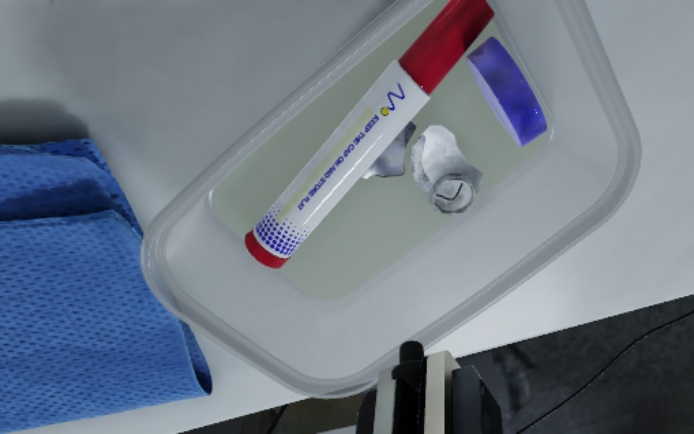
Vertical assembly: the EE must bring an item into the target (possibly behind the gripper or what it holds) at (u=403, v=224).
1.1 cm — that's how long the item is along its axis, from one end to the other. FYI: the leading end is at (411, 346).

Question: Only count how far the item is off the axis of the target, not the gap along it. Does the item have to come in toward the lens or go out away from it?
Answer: out
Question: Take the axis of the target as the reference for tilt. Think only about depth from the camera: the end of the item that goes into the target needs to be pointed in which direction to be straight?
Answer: Away from the camera
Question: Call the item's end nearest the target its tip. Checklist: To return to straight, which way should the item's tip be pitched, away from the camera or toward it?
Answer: The tip should be pitched 11° away from the camera.
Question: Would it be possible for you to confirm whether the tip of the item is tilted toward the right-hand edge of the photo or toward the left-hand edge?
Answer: It is tilted toward the right-hand edge.
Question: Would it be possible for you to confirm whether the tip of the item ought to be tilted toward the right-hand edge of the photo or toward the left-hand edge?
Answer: It ought to be tilted toward the left-hand edge.
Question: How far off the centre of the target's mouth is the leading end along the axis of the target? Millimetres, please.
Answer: 71.6 mm
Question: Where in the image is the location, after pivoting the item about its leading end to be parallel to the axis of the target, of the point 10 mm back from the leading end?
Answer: (418, 373)
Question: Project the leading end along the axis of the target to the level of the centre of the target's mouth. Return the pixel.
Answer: (377, 216)
